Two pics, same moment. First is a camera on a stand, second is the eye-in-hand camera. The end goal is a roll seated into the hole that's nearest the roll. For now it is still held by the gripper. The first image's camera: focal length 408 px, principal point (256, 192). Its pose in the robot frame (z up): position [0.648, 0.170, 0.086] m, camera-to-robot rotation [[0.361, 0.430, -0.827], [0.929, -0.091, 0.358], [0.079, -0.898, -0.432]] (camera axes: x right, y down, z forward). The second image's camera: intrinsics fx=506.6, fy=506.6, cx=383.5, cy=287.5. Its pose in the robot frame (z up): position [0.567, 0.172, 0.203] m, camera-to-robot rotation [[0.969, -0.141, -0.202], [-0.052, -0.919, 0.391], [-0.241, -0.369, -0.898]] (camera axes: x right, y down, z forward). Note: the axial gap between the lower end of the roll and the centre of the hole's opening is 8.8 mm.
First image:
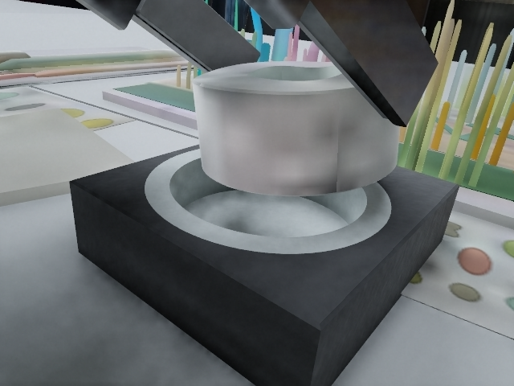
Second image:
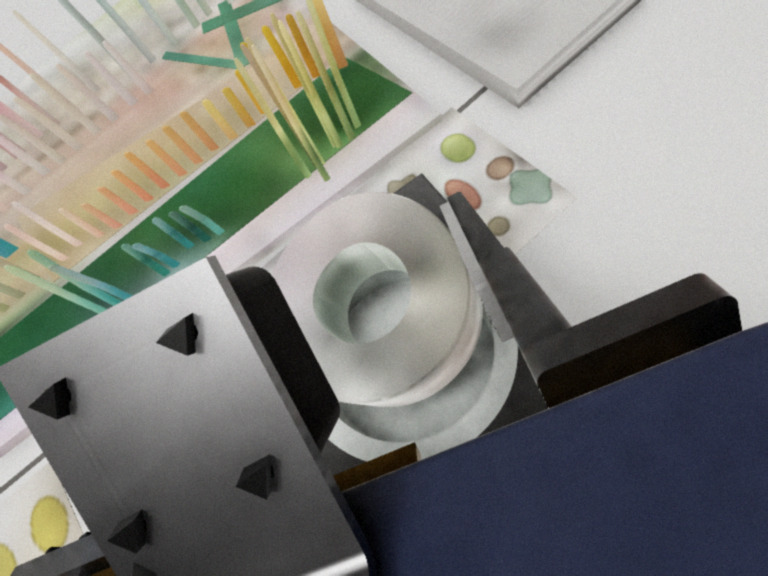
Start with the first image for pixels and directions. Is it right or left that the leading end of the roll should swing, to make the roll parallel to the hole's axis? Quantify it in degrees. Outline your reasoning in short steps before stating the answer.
Leading end at (297, 157)
20 mm back along its center line: (296, 99)
If it were straight, that would be at (304, 100)
The difference has a component of 8.2 px left
At about 3.07 px/mm, that's 8.2 / 3.07 = 2.7 mm
Its back end leans asin(2.7 / 20) = 8° that way, so its leading end points right
Final answer: Left, 8°

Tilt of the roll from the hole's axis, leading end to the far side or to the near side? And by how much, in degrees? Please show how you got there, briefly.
Leading end at (297, 157)
20 mm back along its center line: (296, 99)
If it were straight, that would be at (304, 100)
The difference has a component of 0.3 px to the far side
At about 0.67 px/mm, that's 0.3 / 0.67 = 0.4 mm
Its back end leans asin(0.4 / 20) = 1° that way, so its leading end points to the near side
Final answer: Near side, 1°

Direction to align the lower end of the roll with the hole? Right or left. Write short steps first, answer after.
Leading end at (297, 157), hole at (268, 185)
Gap along the axis ≈ 8.8 mm
Pushed straight in, it lands at (294, 180)
Its miss has a component of 24.9 px right
Scale that way ≈ 2.86 px/mm
Offset = 24.9 / 2.86 = 8.7 mm
Final answer: Left

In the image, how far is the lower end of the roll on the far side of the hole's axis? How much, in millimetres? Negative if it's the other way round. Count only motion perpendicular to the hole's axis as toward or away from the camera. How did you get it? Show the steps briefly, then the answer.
The first image: leading end at (297, 157), hole at (268, 185)
The second image: leading end at (389, 312), hole at (400, 346)
Let g be the gap along the axis, d the offset away from the first image's camera, and s the offset to the right in the first image
s ≈ 8.7 mm
In the first image it looks 10.3 mm out along the axis: 0.91 g + 0.41 d - 0.01 s = 10.3
In the second image it looks 11.9 mm out along the axis: 0.34 g + 0.82 d + 0.46 s = 11.9
Solving: g = 8.7 mm, d = 6.0 mm
Final answer: 6.0
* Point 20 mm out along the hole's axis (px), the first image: (274, 128)
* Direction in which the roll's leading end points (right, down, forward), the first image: [0.05, 0.91, 0.40]
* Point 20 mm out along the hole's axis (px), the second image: (387, 330)
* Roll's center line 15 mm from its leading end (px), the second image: (375, 302)
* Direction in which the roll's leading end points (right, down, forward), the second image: [0.31, 0.25, 0.92]
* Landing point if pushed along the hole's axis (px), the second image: (394, 320)

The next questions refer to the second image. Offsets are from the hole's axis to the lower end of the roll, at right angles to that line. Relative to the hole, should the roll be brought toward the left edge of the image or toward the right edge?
It should be brought toward the right edge.

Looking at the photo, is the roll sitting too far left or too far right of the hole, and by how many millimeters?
Too far left, 1.9 mm
